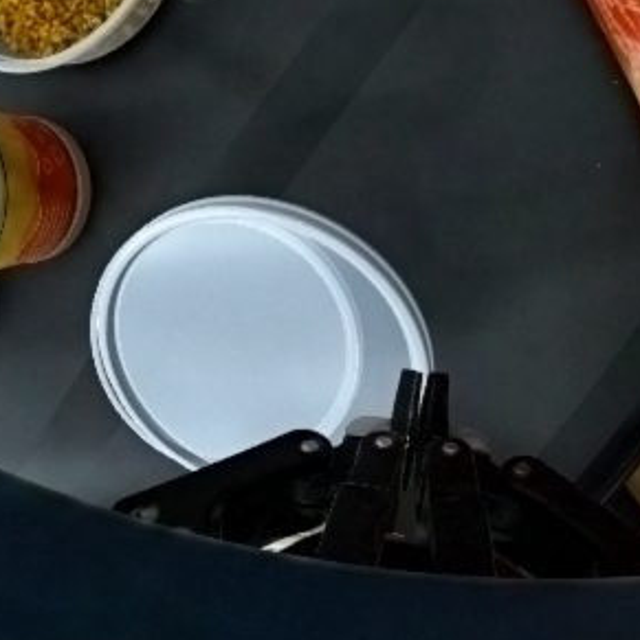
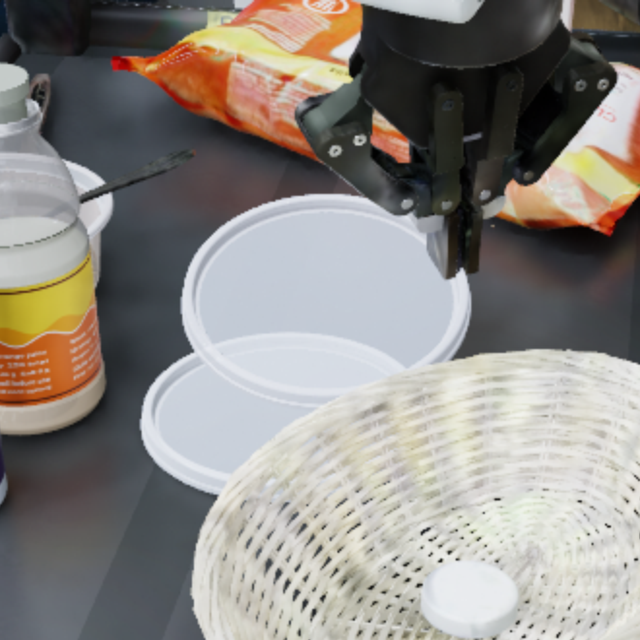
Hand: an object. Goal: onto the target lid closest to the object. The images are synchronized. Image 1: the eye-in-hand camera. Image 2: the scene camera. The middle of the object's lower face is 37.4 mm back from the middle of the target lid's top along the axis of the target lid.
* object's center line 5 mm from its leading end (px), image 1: (253, 369)
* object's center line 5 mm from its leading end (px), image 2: (326, 294)
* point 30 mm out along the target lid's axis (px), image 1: (196, 372)
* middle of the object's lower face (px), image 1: (257, 362)

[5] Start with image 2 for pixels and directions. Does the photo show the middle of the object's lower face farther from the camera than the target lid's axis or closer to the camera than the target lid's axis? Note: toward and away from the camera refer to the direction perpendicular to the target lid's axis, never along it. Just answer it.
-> farther

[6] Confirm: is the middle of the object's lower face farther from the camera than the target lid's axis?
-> yes
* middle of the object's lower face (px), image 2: (326, 303)
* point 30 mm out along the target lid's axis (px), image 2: (281, 341)
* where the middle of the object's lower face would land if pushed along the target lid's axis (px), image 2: (328, 379)
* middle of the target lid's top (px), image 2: (284, 402)
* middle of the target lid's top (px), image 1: (217, 350)

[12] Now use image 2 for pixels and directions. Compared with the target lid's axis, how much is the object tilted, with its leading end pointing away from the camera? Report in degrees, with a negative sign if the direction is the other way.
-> +15.7

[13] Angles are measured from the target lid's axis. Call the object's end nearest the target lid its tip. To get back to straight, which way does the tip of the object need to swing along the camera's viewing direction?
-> Toward the camera
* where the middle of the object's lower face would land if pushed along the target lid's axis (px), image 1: (275, 334)
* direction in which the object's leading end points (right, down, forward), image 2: [-0.03, 0.64, 0.77]
